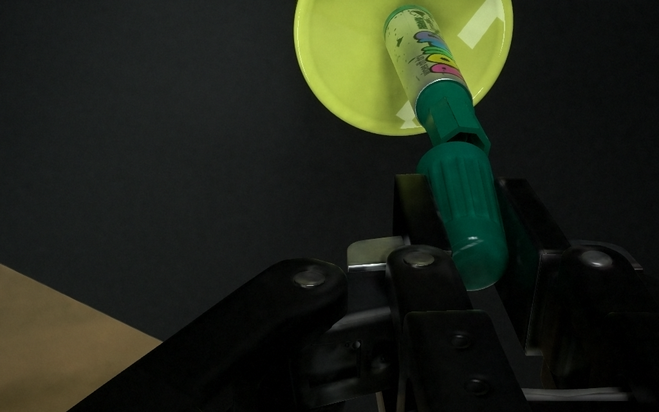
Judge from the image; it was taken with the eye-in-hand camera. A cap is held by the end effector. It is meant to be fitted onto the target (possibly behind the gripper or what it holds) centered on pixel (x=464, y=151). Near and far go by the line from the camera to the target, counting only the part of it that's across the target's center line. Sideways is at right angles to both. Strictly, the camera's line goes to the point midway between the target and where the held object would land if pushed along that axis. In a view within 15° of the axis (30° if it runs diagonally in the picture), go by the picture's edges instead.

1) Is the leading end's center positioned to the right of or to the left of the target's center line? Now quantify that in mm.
Left, 4.5 mm
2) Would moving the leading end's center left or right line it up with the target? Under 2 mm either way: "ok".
Right
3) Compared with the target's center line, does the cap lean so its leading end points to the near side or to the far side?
Near side
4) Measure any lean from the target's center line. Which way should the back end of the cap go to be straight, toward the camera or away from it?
Toward the camera, by 9.7°.
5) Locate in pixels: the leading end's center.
(452, 171)
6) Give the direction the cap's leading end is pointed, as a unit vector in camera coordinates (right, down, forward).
[0.00, -0.62, 0.78]
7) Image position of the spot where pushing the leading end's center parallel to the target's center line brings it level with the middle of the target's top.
(445, 155)
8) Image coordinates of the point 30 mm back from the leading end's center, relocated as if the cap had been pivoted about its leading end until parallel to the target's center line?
(477, 236)
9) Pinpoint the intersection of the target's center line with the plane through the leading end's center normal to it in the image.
(471, 167)
